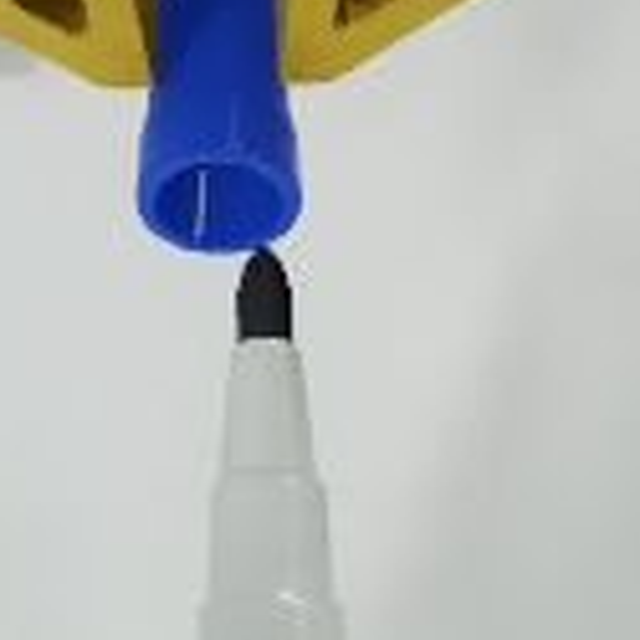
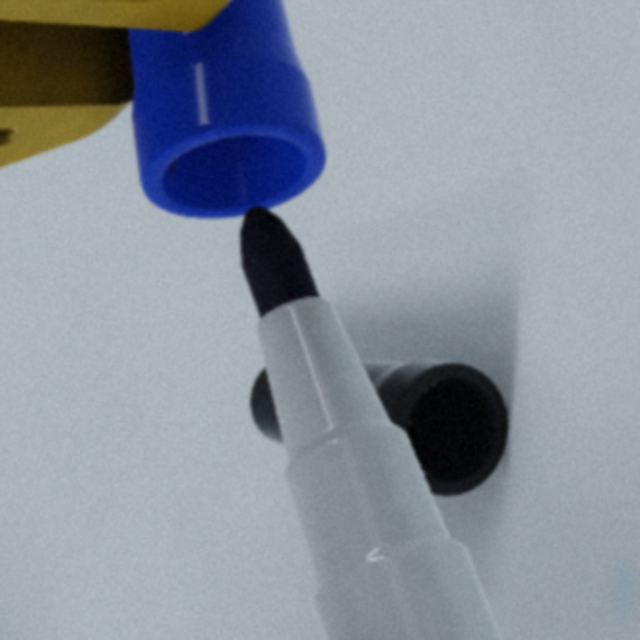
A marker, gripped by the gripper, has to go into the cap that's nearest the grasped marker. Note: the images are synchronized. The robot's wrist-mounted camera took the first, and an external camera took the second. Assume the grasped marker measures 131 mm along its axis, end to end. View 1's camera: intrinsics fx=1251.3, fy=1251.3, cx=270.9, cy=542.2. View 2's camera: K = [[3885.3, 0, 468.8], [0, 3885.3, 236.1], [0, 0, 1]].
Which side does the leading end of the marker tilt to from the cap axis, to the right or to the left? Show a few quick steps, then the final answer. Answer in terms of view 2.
Leading end at (253, 208)
30 mm back along its center line: (393, 585)
If it were straight, that would be at (323, 586)
The difference has a component of 69.4 px to the right
At about 14.46 px/mm, that's 69.4 / 14.46 = 4.8 mm
Its back end leans asin(4.8 / 30) = 9° that way, so its leading end points to the left
Final answer: left
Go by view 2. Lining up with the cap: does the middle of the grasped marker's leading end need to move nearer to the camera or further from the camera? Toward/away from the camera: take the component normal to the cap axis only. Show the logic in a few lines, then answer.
View 2: leading end at (253, 208), cap at (234, 174)
View 1: leading end at (263, 247), cap at (219, 207)
Let g be the gap along the axis, d the offset away from view 2's camera, and s the offset to the right in view 2
s ≈ 0.9 mm
In view 2 it looks 2.7 mm out along the axis: 0.87 g + 0.49 d = 2.7
In view 1 it looks 3.5 mm across the axis (right is positive): -0.77 d + 0.63 s = 3.5
Solving: g = 5.2 mm, d = -3.8 mm
Final answer: further
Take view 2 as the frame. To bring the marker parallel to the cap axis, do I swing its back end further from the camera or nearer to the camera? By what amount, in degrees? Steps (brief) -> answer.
If it were straight, the marker would be seen about 62° from end-on
It's seen about 69° from end-on
Its back end leans 69 - 62 = 7° further from the camera, so its leading end points nearer to the camera
Final answer: nearer, 7 degrees
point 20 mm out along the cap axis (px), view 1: (219, 421)
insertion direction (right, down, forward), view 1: [-0.02, -0.92, 0.38]
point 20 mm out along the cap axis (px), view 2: (278, 415)
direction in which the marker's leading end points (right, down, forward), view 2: [-0.34, -0.88, 0.34]
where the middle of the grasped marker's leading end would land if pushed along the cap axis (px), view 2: (242, 146)
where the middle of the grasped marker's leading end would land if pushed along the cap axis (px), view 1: (262, 194)
